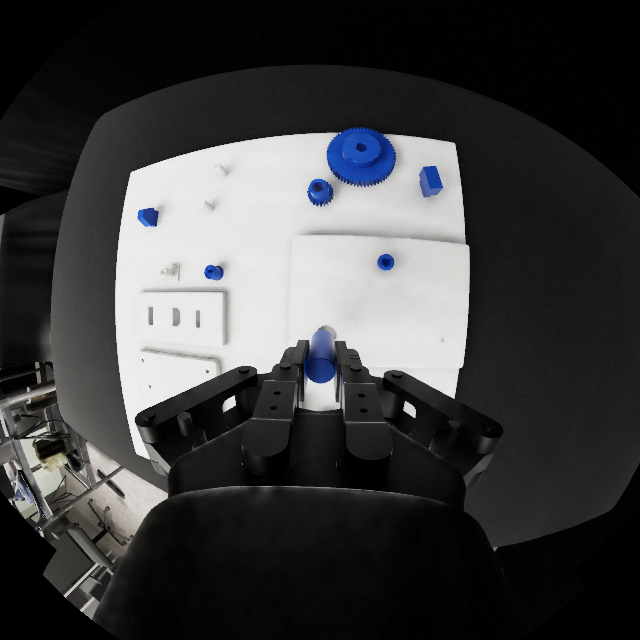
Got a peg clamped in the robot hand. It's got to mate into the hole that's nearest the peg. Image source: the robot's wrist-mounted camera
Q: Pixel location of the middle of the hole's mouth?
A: (326, 335)
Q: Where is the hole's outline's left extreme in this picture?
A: (315, 335)
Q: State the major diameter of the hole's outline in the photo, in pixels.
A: 21
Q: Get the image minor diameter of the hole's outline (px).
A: 20
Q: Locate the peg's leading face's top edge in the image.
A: (322, 329)
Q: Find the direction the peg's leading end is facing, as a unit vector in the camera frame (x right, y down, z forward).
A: [0.03, -0.27, 0.96]
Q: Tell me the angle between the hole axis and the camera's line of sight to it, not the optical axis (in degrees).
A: 10
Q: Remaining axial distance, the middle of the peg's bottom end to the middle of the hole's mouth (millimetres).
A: Hard to tell when looking along the axis: about 7 to 28 mm. A look from the side would help.
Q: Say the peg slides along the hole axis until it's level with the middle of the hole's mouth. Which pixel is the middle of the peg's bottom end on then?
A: (325, 335)
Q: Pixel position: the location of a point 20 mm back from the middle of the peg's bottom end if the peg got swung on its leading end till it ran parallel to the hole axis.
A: (319, 344)
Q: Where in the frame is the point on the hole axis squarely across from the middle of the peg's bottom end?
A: (323, 339)
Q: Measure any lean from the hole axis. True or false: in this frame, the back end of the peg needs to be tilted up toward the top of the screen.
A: True
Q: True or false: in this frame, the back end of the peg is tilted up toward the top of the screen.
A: False
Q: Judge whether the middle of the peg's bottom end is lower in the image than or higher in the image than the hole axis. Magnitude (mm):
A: 0.2 mm lower
